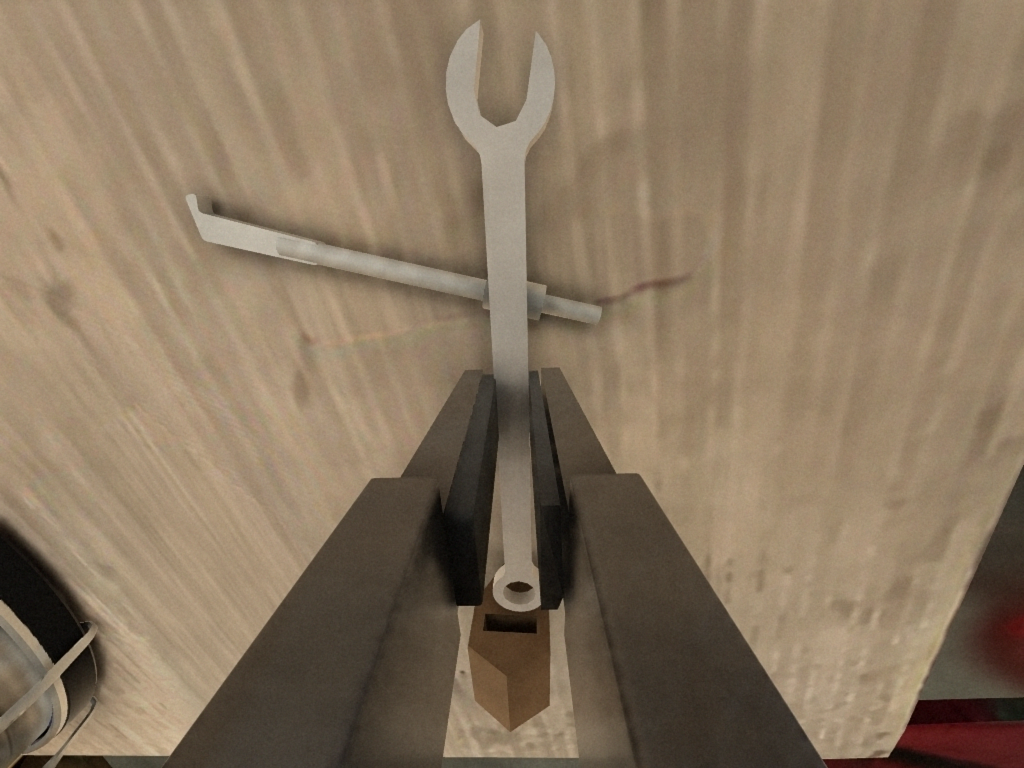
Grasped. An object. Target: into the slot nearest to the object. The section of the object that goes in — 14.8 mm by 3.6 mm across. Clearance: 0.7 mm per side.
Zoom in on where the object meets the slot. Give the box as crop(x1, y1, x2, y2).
crop(430, 440, 700, 710)
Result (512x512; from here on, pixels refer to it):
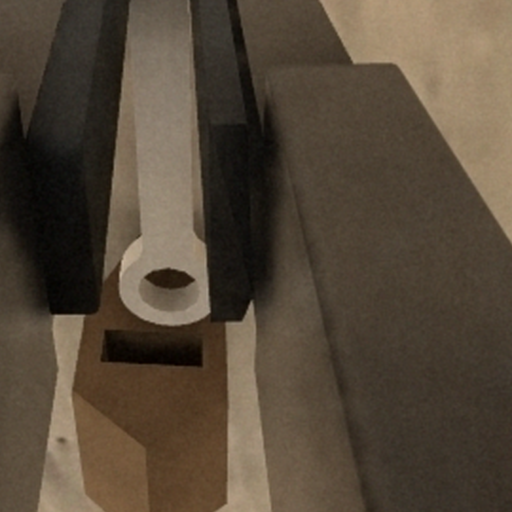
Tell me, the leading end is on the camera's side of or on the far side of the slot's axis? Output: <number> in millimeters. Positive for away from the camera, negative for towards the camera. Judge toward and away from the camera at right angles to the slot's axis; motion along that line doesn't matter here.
-2
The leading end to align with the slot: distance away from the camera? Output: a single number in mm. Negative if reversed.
2
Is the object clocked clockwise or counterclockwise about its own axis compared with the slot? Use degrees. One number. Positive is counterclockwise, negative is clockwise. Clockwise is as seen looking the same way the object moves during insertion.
1
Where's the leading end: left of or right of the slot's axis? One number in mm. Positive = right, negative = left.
3
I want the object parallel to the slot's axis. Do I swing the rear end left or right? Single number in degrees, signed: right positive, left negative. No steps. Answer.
0
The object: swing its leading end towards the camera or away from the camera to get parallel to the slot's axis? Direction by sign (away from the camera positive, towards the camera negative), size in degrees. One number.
2
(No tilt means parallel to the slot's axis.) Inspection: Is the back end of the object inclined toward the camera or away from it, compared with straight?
The back end is inclined 2° away from the camera.
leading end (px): (171, 313)
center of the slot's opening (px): (152, 347)
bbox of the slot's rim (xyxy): [100, 329, 202, 367]
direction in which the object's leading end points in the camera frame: [0.04, 0.93, 0.36]
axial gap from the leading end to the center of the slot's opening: 11 mm
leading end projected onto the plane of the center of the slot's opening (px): (172, 359)
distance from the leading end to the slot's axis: 4 mm
